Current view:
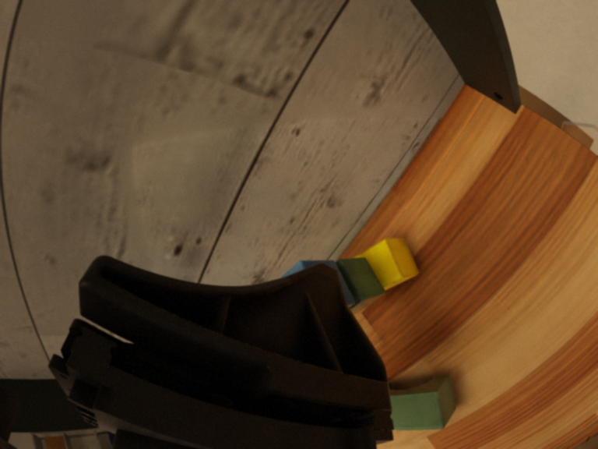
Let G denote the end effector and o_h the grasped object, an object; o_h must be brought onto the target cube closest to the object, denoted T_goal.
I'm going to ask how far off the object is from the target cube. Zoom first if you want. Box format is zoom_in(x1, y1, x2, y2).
zoom_in(280, 250, 380, 350)
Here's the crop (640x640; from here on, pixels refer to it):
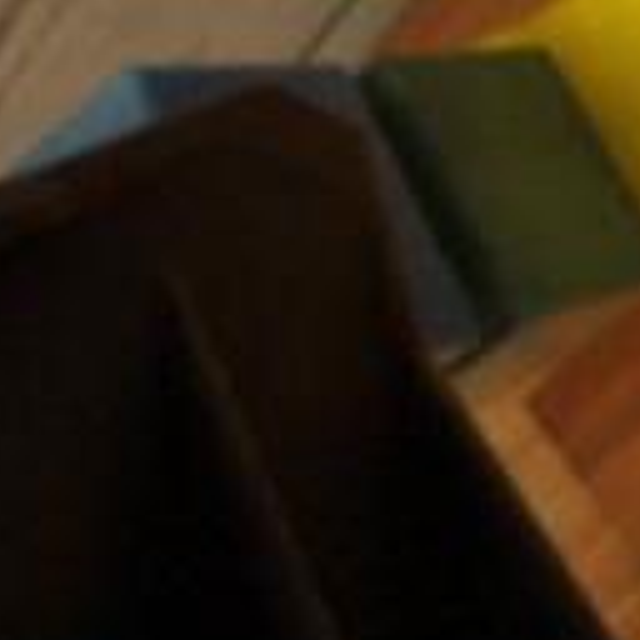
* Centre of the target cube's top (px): [350, 264]
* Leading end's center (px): [312, 271]
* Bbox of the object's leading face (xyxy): [158, 57, 490, 473]
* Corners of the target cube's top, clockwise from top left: [193, 212], [377, 49], [531, 321], [321, 466]
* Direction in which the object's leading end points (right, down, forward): [0.71, 0.09, 0.70]
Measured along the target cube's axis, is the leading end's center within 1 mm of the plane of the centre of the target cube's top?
No
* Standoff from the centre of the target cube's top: 3.7 mm
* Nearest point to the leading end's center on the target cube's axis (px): [325, 269]
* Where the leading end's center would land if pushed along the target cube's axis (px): [337, 266]
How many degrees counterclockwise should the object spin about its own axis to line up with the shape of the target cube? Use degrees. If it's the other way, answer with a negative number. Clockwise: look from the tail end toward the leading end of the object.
2
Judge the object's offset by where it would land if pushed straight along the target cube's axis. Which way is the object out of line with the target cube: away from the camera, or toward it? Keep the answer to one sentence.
It is out of line away from the camera.
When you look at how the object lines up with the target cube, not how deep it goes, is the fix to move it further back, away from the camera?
No
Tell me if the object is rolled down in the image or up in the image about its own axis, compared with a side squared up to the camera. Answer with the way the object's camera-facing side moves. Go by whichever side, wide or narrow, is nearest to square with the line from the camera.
Up
